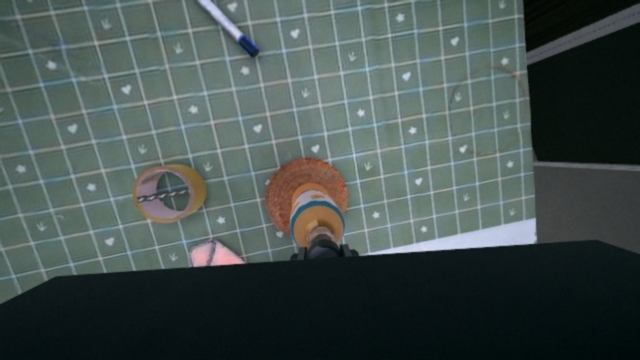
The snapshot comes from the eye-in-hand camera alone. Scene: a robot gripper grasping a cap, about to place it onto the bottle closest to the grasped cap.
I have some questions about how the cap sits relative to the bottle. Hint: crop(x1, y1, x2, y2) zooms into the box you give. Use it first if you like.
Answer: crop(280, 220, 380, 320)
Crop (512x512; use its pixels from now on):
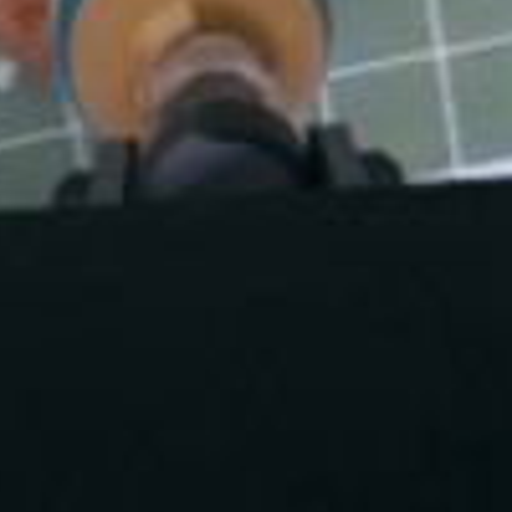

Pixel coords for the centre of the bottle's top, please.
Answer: [217, 126]

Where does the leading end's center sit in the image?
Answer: [225, 172]

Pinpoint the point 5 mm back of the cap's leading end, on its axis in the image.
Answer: [226, 185]

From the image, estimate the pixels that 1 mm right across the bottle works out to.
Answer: 5.6

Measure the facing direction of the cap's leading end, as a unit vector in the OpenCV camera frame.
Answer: [-0.03, -0.14, 0.99]

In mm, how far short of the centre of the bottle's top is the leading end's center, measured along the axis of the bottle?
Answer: 5.1 mm

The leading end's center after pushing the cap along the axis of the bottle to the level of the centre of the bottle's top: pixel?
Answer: [222, 159]

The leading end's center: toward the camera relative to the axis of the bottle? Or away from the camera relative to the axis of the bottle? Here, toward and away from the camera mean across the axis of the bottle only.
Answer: Away

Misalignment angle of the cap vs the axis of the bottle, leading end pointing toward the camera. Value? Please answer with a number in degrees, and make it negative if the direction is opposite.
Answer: 0

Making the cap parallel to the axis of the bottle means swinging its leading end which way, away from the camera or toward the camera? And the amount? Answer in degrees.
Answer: 0 degrees
